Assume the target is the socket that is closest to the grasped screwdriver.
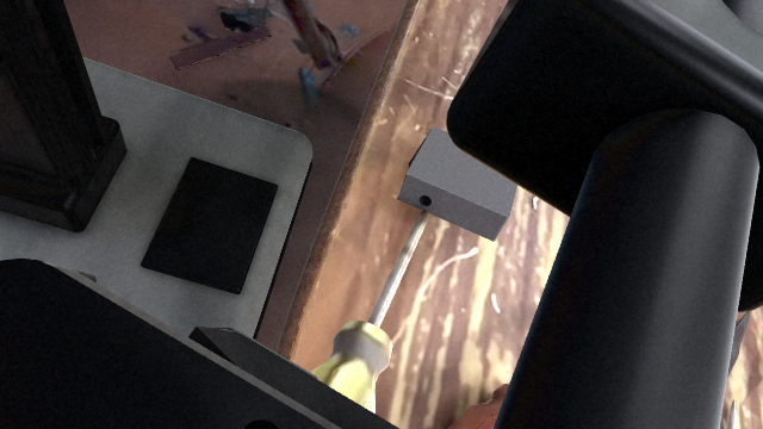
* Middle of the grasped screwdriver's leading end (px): (426, 210)
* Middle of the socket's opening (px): (425, 200)
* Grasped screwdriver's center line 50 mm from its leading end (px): (387, 292)
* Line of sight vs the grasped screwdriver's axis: 42°
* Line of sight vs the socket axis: 40°
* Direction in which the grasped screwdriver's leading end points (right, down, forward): [0.35, -0.61, 0.72]
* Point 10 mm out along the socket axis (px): (418, 214)
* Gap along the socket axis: 0.8 mm
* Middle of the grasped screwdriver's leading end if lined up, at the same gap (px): (424, 201)
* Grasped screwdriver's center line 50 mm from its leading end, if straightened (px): (388, 291)
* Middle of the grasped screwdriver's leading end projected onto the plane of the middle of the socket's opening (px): (426, 209)

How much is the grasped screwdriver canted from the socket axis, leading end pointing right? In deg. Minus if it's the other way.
0

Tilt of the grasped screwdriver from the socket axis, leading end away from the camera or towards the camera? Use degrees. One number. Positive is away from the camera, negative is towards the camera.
-1

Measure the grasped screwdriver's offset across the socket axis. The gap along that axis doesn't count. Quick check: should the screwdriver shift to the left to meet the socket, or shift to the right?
It should shift to the left.

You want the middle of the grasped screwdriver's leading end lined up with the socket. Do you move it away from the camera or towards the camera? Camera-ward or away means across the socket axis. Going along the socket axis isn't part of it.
Towards

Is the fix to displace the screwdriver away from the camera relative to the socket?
No
